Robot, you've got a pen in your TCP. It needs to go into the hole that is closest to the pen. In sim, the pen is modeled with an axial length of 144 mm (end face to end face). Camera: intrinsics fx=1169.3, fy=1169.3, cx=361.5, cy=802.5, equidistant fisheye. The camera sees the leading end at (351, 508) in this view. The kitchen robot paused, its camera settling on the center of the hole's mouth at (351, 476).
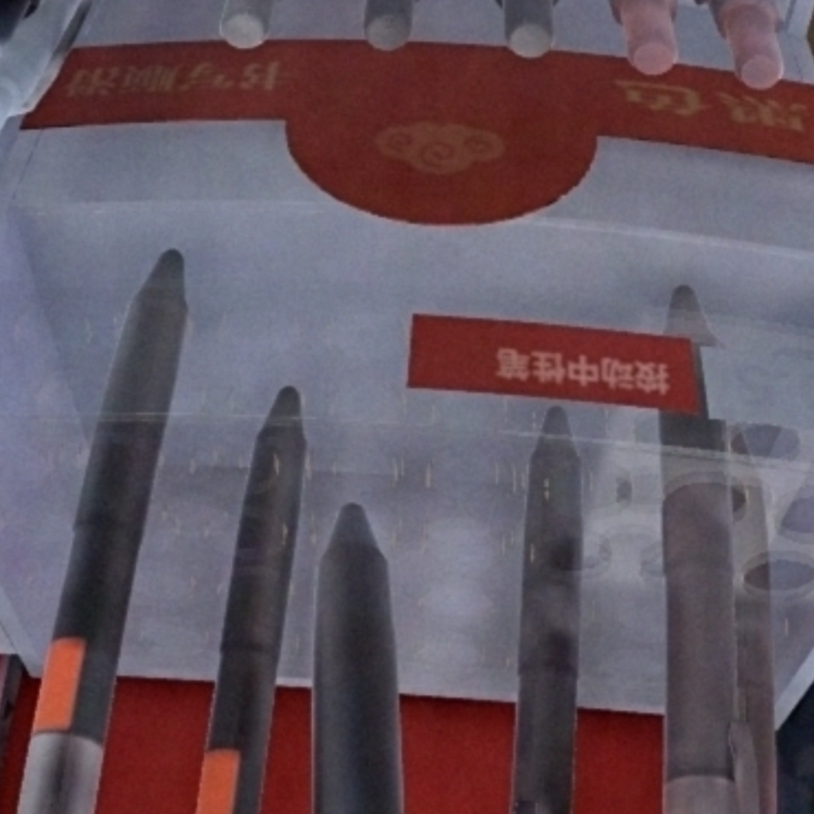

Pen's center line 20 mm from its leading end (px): (353, 605)
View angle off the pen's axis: 40°
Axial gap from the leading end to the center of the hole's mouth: 4.0 mm
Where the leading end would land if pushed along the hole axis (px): (354, 486)
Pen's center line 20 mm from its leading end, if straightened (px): (339, 626)
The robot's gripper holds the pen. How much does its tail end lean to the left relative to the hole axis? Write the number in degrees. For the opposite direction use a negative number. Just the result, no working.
-5
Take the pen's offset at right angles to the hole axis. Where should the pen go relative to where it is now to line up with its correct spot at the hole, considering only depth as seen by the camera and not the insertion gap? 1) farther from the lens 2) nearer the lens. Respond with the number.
2
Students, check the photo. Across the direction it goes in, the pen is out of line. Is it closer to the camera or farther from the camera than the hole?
Farther
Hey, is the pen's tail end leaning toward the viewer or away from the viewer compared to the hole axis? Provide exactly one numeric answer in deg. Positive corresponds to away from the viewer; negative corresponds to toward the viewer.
-14
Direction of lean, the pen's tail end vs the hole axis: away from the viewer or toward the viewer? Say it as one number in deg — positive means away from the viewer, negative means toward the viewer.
-14
